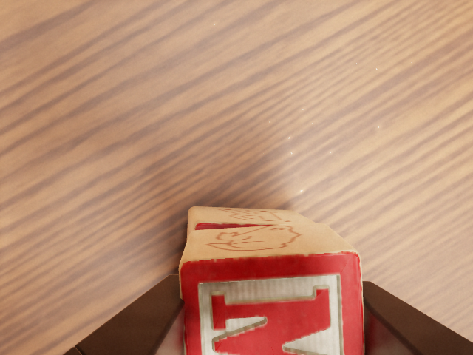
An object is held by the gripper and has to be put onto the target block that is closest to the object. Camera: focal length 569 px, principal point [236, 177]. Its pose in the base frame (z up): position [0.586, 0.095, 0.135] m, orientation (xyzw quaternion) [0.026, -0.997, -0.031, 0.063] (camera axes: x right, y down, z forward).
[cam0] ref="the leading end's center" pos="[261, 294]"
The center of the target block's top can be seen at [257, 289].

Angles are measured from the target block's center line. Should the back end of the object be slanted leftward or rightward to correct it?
It should be slanted rightward.
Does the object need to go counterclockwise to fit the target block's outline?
No
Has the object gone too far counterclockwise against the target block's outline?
Yes
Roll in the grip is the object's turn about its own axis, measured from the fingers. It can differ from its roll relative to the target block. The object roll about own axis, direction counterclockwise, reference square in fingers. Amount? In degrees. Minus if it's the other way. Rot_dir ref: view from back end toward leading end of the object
5
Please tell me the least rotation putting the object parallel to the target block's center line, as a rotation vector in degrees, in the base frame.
[1, -6, 0]
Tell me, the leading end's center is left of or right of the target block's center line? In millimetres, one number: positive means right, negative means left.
0.2
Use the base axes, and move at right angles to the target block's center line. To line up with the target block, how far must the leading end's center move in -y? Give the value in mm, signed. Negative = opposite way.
-0.2
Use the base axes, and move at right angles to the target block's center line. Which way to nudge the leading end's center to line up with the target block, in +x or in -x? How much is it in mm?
0.2 mm +x
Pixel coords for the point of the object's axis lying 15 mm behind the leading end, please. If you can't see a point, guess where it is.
[267, 316]
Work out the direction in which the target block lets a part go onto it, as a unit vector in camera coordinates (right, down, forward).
[-0.13, -0.06, 0.99]
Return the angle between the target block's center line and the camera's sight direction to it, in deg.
17
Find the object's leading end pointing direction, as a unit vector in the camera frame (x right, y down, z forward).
[-0.03, -0.07, 1.00]
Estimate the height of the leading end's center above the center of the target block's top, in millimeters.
4.6
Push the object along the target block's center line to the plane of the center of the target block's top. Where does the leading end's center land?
[258, 288]
